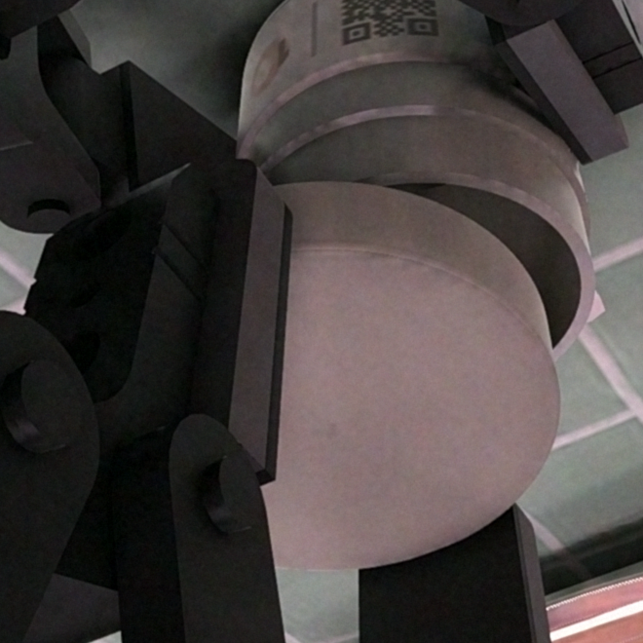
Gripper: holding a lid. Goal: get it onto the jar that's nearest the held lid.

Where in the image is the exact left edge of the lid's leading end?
[106, 366]

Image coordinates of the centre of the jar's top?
[415, 304]

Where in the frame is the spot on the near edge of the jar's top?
[416, 169]

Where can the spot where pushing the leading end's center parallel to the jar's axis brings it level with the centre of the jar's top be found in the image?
[329, 303]

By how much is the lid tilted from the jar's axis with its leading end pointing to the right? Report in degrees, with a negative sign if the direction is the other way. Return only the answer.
0

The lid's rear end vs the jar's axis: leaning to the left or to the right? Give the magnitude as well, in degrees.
0°

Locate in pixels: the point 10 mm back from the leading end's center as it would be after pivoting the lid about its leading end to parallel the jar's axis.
[329, 426]

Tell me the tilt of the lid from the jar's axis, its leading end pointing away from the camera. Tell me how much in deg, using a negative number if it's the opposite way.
7

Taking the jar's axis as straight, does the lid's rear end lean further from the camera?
No

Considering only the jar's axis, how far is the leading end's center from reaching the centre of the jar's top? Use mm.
8.5 mm

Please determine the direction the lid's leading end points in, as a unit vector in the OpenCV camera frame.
[-0.06, -0.58, 0.81]

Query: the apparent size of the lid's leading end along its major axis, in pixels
443 px

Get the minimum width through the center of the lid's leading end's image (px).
319 px

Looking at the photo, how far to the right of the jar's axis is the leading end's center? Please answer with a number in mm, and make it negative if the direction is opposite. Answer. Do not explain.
-11.0

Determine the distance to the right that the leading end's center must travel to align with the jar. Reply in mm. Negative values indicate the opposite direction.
11.0

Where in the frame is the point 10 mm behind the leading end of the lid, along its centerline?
[327, 420]

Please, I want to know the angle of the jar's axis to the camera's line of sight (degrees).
49°

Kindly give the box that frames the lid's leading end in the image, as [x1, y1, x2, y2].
[104, 179, 547, 499]

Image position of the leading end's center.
[329, 357]
